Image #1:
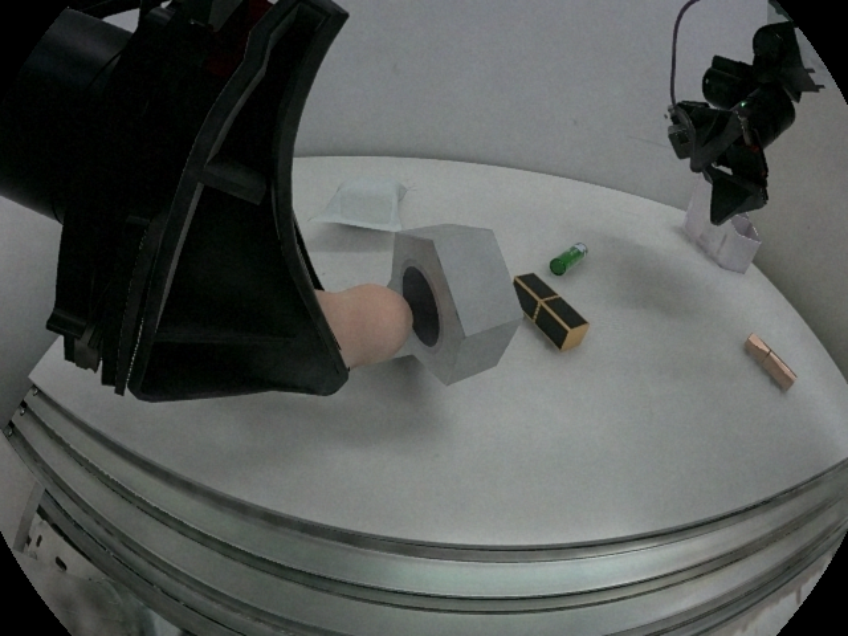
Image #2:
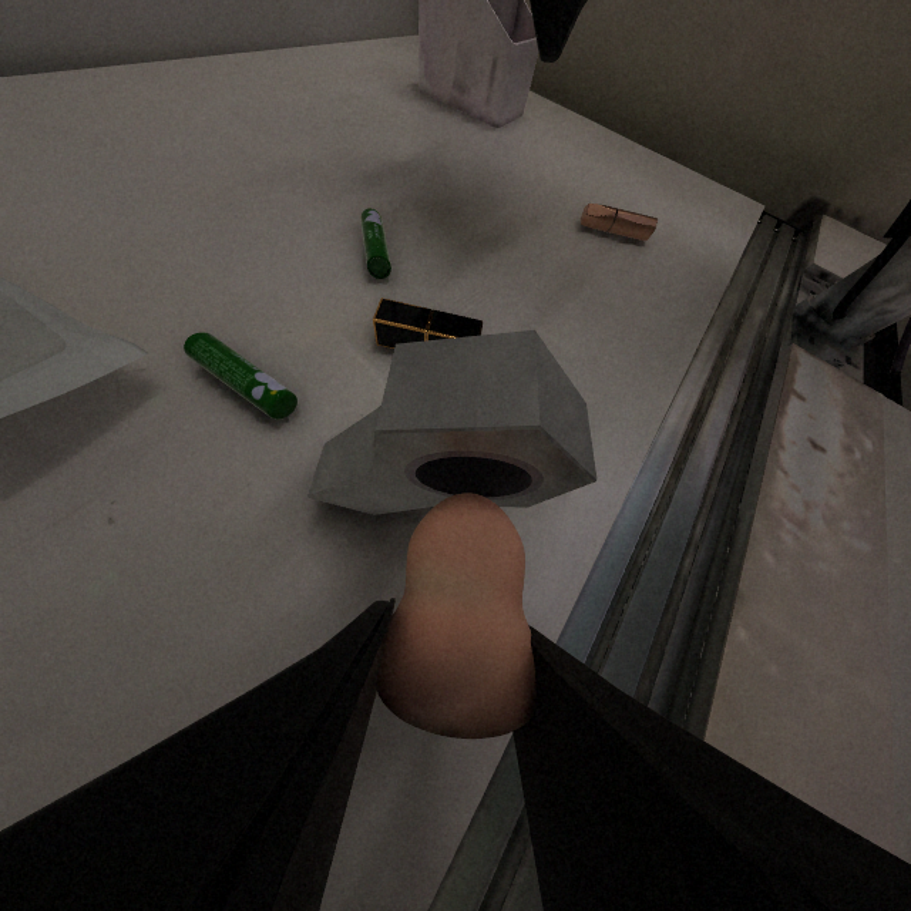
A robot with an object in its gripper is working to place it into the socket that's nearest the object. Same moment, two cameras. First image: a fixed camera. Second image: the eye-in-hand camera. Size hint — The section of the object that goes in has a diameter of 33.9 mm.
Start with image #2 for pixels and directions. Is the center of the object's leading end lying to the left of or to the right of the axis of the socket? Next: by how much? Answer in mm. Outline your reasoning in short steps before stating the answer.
Leading end at [470, 493], socket at [472, 480]
Gap along the axis ≈ 3.8 mm
Pushed straight in, it lands at [471, 482]
Its miss has a component of 1.4 px to the left
Scale that way ≈ 3.06 px/mm
Offset = 1.4 / 3.06 = 0.5 mm
=> left, 0.5 mm

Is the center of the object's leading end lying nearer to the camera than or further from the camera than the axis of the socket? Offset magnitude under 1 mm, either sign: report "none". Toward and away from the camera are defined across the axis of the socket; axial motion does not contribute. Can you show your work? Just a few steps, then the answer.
Image #2: leading end at [470, 493], socket at [472, 480]
Image #1: leading end at [411, 312], socket at [419, 307]
Let g be the gap along the axis, d the offset away from image #2's camera, and s the offset to the right in image #2
s ≈ -0.5 mm
In image #2 it looks 4.2 mm out along the axis: 0.94 g + 0.34 d = 4.2
In image #1 it looks 1.3 mm across the axis (down is positive): 0.85 d + 0.53 s = 1.3
Solving: g = 3.8 mm, d = 1.8 mm
=> further

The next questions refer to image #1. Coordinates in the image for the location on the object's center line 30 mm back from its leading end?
[346, 330]

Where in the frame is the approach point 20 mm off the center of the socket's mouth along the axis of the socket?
[377, 318]

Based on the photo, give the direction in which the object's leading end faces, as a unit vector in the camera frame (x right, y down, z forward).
[0.90, -0.25, 0.37]

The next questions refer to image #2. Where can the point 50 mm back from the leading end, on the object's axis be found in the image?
[456, 687]

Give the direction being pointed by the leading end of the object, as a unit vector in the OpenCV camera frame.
[0.09, -0.90, 0.42]

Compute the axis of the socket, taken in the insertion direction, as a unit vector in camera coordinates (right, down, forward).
[0.08, -0.90, 0.42]

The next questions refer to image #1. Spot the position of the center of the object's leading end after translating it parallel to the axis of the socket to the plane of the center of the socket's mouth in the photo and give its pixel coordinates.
[418, 310]
